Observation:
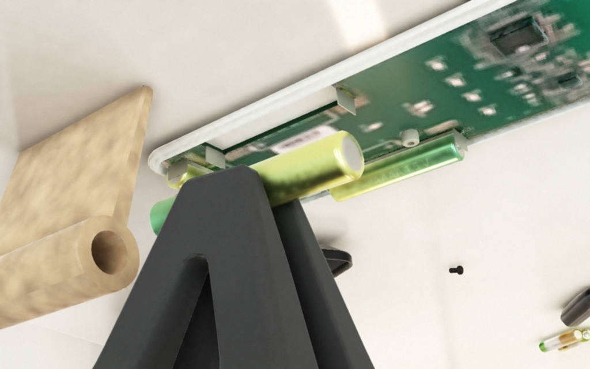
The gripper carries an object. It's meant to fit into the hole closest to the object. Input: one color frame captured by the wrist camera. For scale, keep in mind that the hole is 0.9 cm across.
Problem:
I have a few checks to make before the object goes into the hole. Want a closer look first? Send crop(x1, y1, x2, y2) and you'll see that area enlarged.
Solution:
crop(70, 170, 250, 350)
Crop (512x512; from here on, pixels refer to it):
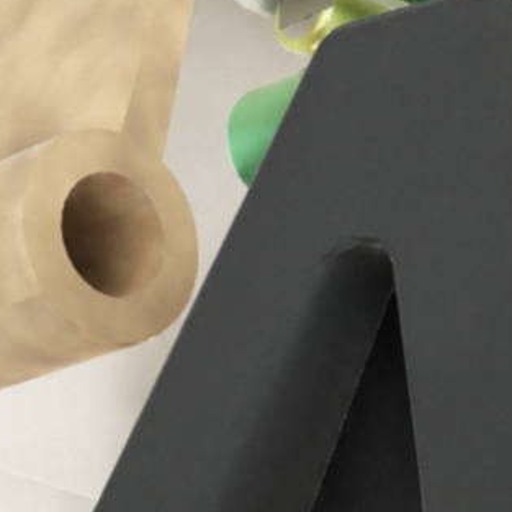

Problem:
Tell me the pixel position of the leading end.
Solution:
[258, 151]

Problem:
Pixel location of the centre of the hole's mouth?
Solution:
[114, 234]

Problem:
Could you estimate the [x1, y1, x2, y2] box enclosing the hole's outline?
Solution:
[61, 171, 164, 297]

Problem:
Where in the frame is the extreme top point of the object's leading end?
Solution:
[237, 93]

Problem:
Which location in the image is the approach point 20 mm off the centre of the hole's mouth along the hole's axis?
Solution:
[316, 157]

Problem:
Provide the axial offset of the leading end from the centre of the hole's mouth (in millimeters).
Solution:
17.6

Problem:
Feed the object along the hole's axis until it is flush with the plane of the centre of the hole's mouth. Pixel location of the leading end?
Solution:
[81, 219]

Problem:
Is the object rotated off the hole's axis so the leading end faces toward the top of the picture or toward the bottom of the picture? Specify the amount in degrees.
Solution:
1° up

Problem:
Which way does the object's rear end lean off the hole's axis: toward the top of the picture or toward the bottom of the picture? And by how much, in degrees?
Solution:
1° down

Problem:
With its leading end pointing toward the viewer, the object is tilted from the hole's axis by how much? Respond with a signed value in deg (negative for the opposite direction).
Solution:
0

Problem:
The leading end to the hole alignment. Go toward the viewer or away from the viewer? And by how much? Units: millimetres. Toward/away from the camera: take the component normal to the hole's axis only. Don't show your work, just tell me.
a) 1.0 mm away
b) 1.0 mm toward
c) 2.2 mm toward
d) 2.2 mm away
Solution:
d
